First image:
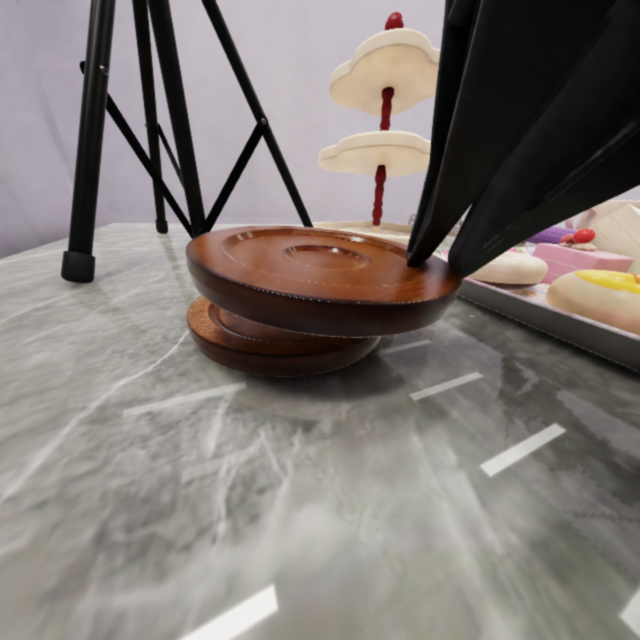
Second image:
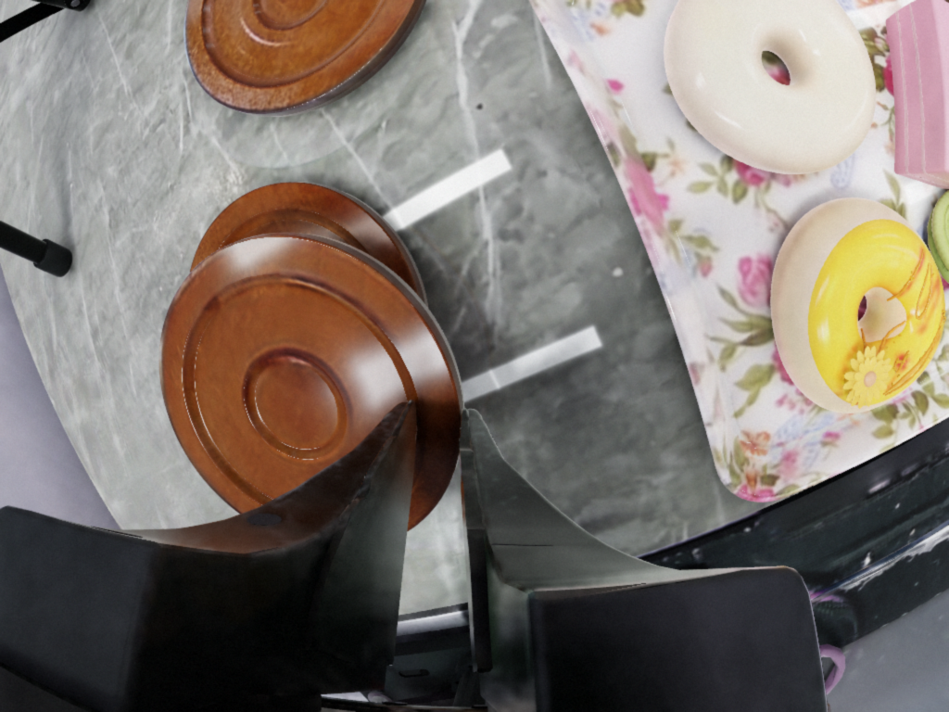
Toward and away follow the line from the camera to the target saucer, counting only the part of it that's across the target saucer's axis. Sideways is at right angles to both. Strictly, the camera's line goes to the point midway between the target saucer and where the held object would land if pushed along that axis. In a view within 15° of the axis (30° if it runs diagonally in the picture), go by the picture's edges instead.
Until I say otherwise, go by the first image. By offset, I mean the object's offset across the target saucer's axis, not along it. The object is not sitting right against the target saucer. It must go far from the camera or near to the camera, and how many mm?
Far from the camera, by 20.9 mm.

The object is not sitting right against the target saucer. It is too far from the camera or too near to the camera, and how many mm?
Too near to the camera, by 20.9 mm.

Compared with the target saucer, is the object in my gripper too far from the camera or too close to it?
It's too close to the camera.

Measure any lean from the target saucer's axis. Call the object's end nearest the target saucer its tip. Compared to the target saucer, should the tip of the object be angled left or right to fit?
Right.

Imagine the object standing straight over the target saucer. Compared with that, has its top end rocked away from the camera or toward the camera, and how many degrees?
Toward the camera, 3 degrees.

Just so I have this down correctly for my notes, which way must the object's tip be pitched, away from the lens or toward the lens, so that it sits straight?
Toward

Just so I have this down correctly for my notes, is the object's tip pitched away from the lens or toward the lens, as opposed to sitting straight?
Away

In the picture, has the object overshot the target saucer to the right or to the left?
It has overshot to the right.

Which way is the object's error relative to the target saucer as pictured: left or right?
Right
